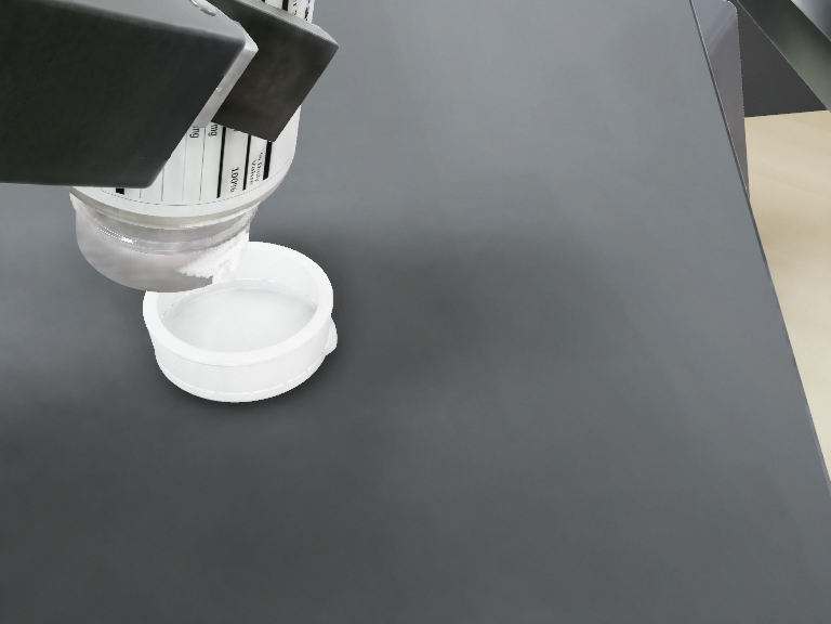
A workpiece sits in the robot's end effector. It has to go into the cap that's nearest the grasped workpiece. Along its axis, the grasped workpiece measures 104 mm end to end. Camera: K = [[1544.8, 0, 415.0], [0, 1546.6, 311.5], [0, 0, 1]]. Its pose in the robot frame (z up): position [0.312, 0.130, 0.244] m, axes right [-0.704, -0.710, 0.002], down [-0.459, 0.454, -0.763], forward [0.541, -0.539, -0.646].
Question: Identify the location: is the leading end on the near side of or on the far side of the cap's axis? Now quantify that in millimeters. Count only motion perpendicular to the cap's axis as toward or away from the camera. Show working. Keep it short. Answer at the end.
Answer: Leading end at [163, 232], cap at [238, 298]
Gap along the axis ≈ 20.4 mm
Pushed straight in, it lands at [172, 308]
Its miss has a component of 2.2 px to the near side
Scale that way ≈ 2.94 px/mm
Offset = 2.2 / 2.94 = 0.7 mm
=> 0.7 mm to the near side
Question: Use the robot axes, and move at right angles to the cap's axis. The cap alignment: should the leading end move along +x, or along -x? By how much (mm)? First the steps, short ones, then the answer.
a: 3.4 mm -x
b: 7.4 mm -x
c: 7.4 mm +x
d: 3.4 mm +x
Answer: Move right ≈ 14.2 mm, along [-0.57, -0.82, 0.00]
Move to the far side ≈ 0.8 mm, along [0.82, -0.57, 0.00]
x: 14.2 × -0.57 + 0.8 × 0.82 = -7.4 mm
=> b
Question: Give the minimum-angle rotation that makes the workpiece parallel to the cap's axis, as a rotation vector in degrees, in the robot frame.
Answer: [-3, 10, 0]
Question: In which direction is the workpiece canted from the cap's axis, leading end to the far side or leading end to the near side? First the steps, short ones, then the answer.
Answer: If it were straight, the workpiece would be seen about 53° from end-on
It's seen about 47° from end-on
Its tail end leans 53 - 47 = 6° to the near side, so its leading end points to the far side
=> far side
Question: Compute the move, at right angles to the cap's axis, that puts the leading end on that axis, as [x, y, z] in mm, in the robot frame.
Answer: [-7.5, -12.1, 0.0]
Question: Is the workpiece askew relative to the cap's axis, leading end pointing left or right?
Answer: left
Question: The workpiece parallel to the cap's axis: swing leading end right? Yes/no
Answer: yes
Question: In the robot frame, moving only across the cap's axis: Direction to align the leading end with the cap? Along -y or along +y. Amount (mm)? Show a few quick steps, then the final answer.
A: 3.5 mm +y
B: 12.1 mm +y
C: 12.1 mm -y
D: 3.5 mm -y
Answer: Move right ≈ 14.2 mm, along [-0.57, -0.82, 0.00]
Move to the far side ≈ 0.8 mm, along [0.82, -0.57, 0.00]
y: 14.2 × -0.82 + 0.8 × -0.57 = -12.1 mm
=> C
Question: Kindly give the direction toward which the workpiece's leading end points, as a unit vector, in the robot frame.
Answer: [0.17, 0.05, -0.98]
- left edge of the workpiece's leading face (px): [76, 233]
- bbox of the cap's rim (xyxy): [156, 248, 320, 353]
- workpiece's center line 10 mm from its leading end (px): [165, 196]
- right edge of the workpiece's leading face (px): [247, 232]
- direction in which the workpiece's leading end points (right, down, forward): [-0.15, 0.70, 0.70]
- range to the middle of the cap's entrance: 33.8 cm
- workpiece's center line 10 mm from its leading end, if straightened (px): [158, 193]
